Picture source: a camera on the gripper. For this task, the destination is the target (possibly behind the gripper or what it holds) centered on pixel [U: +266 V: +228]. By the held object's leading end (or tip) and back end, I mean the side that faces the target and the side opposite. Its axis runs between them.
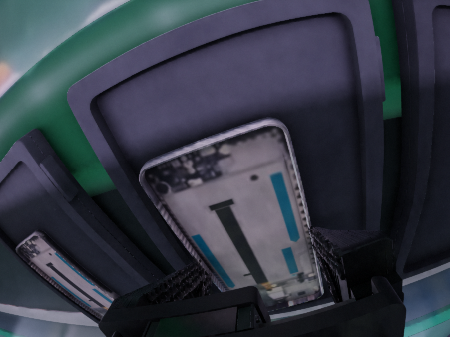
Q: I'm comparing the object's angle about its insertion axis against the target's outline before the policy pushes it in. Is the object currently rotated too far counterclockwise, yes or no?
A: Yes.
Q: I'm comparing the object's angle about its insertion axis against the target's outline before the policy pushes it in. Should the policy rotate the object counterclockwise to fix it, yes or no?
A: No.
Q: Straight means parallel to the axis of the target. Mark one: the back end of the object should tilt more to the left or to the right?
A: left
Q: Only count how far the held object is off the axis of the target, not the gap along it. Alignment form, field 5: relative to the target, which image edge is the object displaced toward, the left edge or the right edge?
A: Left edge
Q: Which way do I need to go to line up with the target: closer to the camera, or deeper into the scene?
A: Closer to the camera.
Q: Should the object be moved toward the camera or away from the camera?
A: toward the camera
